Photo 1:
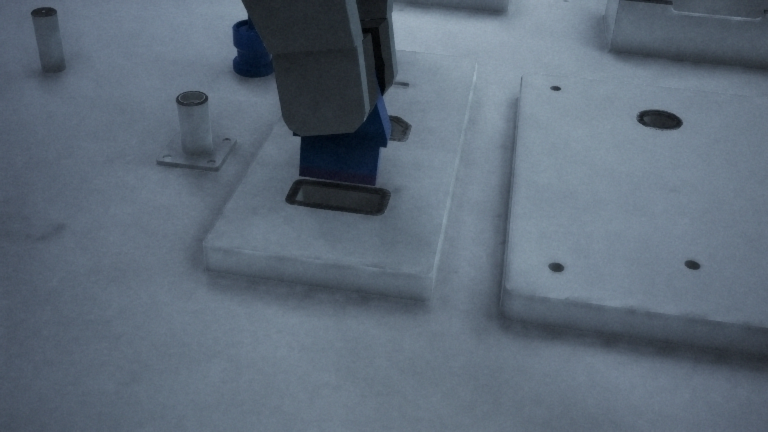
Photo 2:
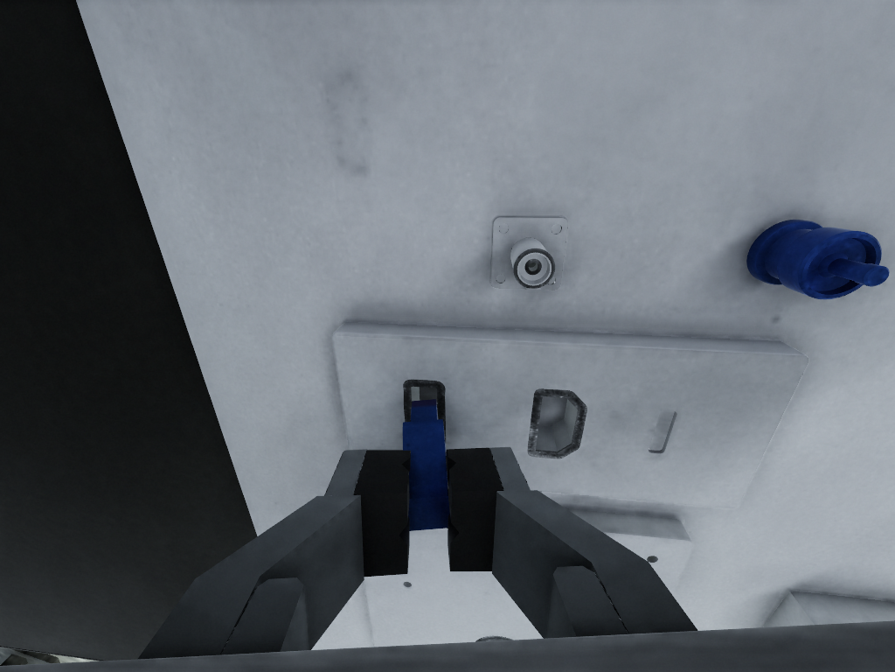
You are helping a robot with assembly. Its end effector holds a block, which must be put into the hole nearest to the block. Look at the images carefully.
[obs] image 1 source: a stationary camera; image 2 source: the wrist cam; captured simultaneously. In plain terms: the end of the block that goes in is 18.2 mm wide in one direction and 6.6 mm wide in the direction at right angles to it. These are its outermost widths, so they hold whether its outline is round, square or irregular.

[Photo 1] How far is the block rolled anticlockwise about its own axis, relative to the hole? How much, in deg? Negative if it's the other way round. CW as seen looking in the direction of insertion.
+3.5
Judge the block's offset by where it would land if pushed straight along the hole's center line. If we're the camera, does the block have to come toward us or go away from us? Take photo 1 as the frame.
toward us
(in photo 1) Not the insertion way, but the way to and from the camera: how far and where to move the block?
1.5 mm closer to the camera
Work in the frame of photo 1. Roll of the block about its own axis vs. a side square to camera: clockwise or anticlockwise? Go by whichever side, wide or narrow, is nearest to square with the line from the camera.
clockwise
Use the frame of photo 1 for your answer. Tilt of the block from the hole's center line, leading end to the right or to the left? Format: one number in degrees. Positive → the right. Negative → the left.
-4.0
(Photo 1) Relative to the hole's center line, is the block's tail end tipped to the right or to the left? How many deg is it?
right, 4.0 degrees
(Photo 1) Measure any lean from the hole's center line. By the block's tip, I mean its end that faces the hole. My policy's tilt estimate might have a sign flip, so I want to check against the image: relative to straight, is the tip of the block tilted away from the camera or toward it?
The tip is tilted toward the camera.
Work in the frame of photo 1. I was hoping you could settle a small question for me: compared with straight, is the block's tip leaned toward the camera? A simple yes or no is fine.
Yes
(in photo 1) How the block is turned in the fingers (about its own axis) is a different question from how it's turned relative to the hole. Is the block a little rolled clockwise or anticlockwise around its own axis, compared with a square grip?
anticlockwise
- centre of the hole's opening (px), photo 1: (338, 196)
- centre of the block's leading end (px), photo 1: (339, 176)
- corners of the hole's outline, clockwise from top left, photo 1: (302, 183), (381, 193), (375, 210), (294, 200)
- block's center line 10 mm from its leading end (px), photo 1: (342, 136)
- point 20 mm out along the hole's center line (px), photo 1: (338, 121)
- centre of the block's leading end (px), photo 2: (427, 426)
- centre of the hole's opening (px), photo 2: (424, 415)
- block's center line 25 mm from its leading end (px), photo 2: (427, 506)
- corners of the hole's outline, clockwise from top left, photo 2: (410, 386), (437, 387), (438, 443), (413, 441)
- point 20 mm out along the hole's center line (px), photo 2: (409, 468)
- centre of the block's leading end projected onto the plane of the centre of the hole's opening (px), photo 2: (430, 415)
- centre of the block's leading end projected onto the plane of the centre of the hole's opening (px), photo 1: (338, 193)
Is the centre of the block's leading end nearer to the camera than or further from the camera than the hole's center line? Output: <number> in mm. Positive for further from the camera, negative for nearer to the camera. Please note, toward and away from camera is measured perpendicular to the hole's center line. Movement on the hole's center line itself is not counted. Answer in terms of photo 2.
-0.5
